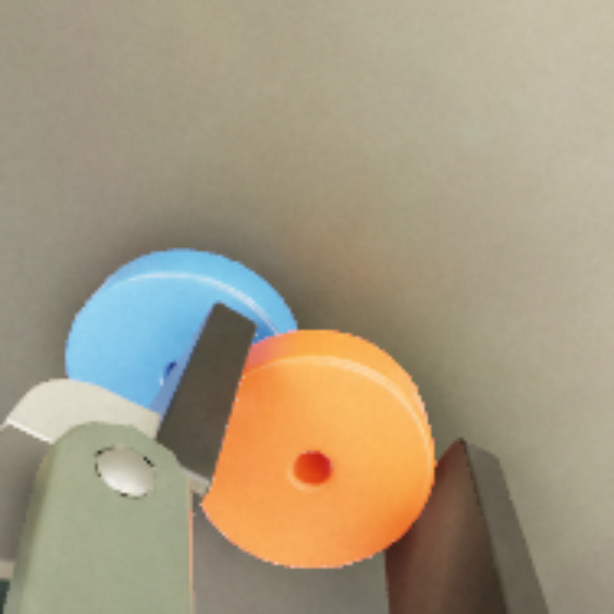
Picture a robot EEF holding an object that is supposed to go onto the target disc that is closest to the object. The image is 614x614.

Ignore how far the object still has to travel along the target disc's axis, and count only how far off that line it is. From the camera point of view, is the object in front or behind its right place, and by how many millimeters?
Behind, 2.7 mm
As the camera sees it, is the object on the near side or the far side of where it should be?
the far side
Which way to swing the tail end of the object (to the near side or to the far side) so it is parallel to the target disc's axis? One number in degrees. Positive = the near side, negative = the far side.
-3.3
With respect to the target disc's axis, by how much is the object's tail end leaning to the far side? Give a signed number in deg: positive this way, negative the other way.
-3.3
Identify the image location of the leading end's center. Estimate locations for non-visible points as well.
(313, 432)
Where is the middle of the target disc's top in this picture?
(181, 378)
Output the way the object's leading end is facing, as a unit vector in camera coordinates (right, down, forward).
[-0.01, -0.36, 0.93]
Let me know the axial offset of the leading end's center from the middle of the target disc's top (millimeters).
2.0
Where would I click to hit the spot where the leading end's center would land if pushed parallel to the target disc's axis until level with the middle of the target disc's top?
(314, 424)
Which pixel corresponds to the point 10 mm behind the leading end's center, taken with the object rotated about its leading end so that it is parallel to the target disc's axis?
(309, 474)
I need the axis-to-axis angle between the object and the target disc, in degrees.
3.5
